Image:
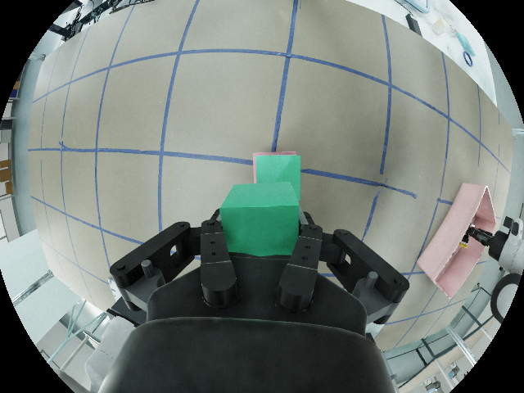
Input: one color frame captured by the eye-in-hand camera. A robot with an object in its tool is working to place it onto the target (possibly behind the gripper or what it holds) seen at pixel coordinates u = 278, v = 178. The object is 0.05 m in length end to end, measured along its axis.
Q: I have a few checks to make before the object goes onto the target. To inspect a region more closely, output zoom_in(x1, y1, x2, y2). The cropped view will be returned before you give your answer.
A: zoom_in(180, 110, 320, 250)
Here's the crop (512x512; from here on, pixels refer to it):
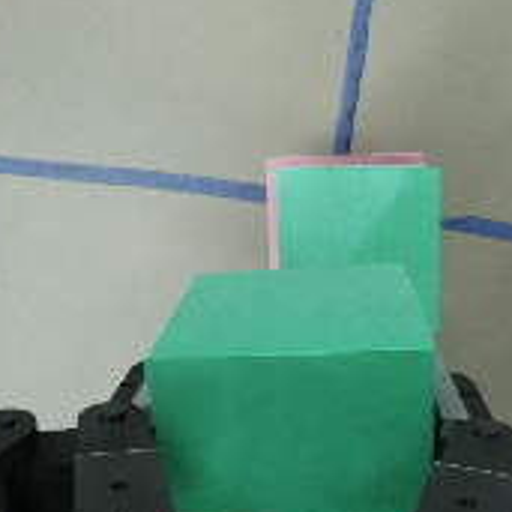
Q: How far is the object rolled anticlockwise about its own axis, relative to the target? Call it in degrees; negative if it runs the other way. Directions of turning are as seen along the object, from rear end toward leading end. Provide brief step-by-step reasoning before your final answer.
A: Across its leading end, its midline runs from (204, 364) to (404, 355)
Matched to the target, that would run from (204, 361) to (404, 358)
So it's rolled about 2° anticlockwise
=> +2
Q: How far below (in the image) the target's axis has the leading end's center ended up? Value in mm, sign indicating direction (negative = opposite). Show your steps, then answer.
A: Leading end at (303, 360), target at (360, 252)
Gap along the axis ≈ 38.4 mm
Pushed straight on, it lands at (307, 322)
Its miss has a component of 70.5 px toward the bottom of the picture
Scale that way ≈ 3.34 px/mm
Offset = 70.5 / 3.34 = 21.1 mm
=> +21.1
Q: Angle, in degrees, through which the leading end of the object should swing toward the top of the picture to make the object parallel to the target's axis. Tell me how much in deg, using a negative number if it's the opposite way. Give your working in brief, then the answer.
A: Leading end at (303, 360)
50 mm back along its center line: (296, 473)
If it were straight, that would be at (295, 442)
The difference has a component of 31.9 px toward the bottom of the picture
At about 5.12 px/mm, that's 31.9 / 5.12 = 6.2 mm
Its rear end leans asin(6.2 / 50) = 7° that way, so its leading end points toward the top of the picture
=> -7
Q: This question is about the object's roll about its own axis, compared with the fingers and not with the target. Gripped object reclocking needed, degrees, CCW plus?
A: -6°
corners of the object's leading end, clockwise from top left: (193, 272), (402, 262), (403, 438), (215, 446)
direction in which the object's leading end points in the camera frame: [0.03, -0.35, 0.94]
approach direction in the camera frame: [0.03, -0.23, 0.97]
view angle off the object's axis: 24 degrees
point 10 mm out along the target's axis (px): (362, 257)
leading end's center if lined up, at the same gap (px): (369, 275)
